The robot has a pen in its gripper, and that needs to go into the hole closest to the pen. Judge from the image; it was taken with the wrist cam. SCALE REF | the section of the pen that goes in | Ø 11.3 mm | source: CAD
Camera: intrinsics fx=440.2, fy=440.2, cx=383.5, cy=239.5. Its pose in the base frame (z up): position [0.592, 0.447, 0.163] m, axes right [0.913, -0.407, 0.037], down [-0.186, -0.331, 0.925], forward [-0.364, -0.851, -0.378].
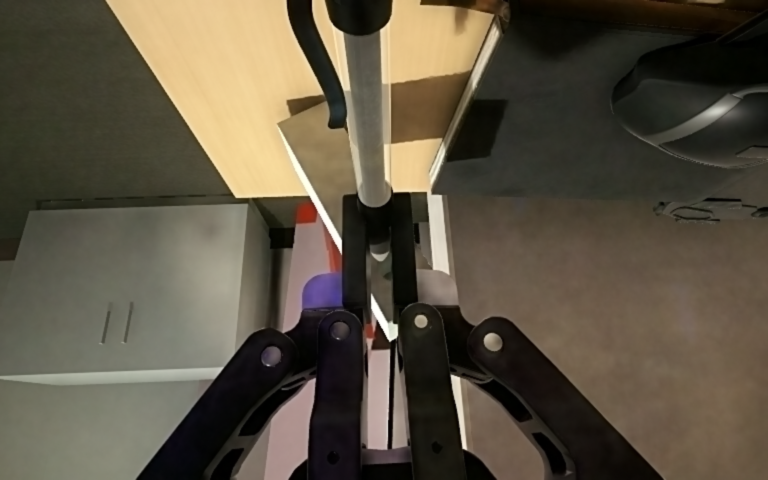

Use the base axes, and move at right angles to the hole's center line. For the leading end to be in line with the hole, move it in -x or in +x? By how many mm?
+x, 5 mm
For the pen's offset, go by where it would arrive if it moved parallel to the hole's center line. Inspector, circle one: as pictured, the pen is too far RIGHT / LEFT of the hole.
Left
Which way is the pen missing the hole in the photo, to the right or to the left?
It's missing it to the left.
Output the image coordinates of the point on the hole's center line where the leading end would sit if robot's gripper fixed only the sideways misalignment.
(394, 245)
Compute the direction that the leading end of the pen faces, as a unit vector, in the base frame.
[-0.38, -0.92, 0.00]
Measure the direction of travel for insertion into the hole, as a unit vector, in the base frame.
[-0.38, -0.92, 0.00]
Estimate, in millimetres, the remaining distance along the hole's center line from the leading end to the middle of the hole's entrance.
25 mm
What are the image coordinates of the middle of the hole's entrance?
(394, 264)
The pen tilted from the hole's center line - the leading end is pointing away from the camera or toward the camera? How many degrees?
0°
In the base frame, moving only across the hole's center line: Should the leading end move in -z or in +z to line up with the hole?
-z
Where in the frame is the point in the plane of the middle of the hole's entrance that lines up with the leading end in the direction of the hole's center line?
(382, 275)
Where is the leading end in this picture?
(380, 257)
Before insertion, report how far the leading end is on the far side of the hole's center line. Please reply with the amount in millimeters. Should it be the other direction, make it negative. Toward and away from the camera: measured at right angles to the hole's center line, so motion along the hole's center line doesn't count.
-5
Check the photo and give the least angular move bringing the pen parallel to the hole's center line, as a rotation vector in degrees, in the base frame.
[0, 0, 0]
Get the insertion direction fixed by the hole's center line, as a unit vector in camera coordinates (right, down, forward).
[0.03, 0.38, 0.93]
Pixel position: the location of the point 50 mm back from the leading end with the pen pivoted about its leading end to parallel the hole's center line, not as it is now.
(374, 200)
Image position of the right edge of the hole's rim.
(412, 263)
